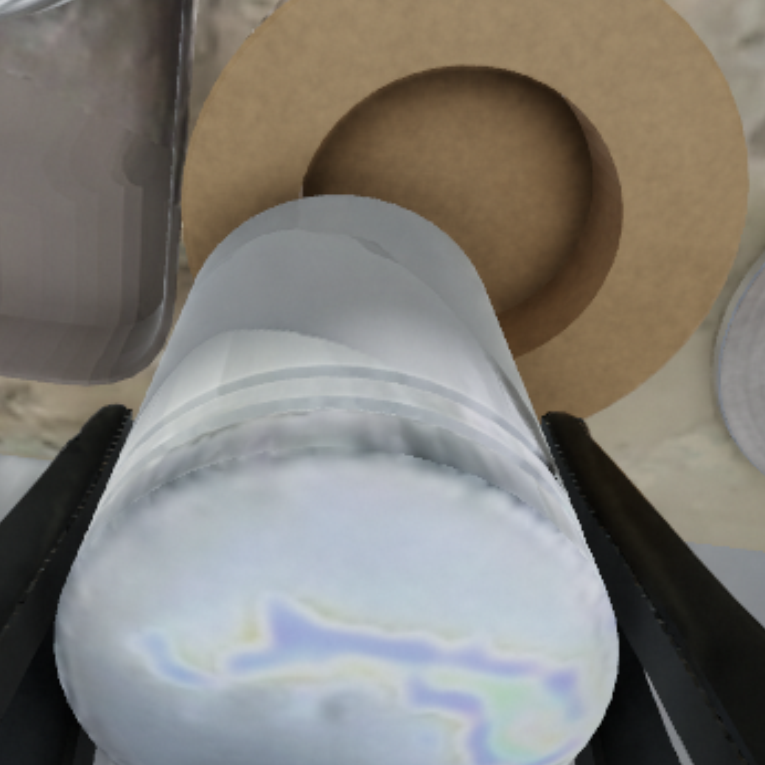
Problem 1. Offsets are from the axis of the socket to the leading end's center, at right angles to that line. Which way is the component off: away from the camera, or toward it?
away

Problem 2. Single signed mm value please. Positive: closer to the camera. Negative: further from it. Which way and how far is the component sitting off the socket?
-17.7

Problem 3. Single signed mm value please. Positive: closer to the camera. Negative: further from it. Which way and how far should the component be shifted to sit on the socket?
17.7

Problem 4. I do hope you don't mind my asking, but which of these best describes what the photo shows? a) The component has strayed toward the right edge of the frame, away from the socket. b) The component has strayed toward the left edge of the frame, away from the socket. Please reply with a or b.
b

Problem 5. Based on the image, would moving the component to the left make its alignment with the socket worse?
Yes

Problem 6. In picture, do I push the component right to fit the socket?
Yes
